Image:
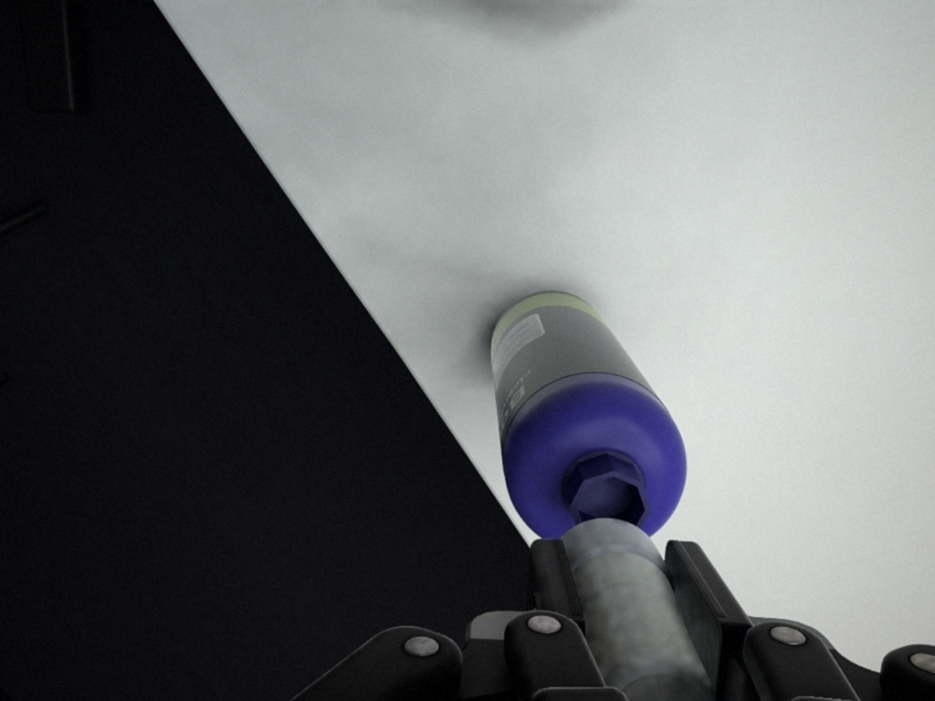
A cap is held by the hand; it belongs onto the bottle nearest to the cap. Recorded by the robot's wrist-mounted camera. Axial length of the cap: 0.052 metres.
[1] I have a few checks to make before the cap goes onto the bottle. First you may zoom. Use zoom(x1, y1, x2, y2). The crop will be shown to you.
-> zoom(410, 381, 730, 701)
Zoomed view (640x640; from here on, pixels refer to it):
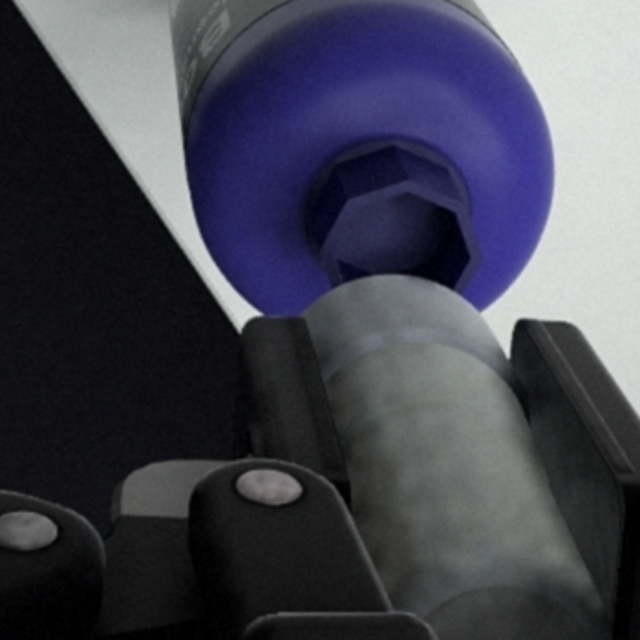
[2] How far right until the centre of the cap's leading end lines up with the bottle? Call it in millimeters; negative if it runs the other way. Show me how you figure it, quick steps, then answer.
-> Leading end at (387, 383), bottle at (401, 254)
Gap along the axis ≈ 23.9 mm
Pushed straight on, it lands at (355, 279)
Its miss has a component of 51.3 px left
Scale that way ≈ 8.28 px/mm
Offset = 51.3 / 8.28 = 6.2 mm
Answer: 6.2
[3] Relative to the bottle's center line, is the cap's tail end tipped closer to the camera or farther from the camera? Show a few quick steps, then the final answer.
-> If it were straight, the cap would be seen about 32° from end-on
It's seen about 26° from end-on
Its tail end leans 32 - 26 = 6° closer to the camera, so its leading end points farther from the camera
Answer: closer
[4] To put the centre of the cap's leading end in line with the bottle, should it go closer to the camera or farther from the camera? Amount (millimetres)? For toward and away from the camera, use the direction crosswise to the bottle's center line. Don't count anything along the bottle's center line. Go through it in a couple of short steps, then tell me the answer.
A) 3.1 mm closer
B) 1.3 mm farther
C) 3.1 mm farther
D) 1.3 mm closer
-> Leading end at (387, 383), bottle at (401, 254)
Gap along the axis ≈ 23.9 mm
Pushed straight on, it lands at (355, 279)
Its miss has a component of 9.9 px farther from the camera
Scale that way ≈ 7.46 px/mm
Offset = 9.9 / 7.46 = 1.3 mm
Answer: D
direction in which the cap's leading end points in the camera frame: [0.00, -0.16, 0.99]
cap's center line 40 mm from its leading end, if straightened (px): (465, 636)
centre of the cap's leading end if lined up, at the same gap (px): (439, 355)
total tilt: 6°
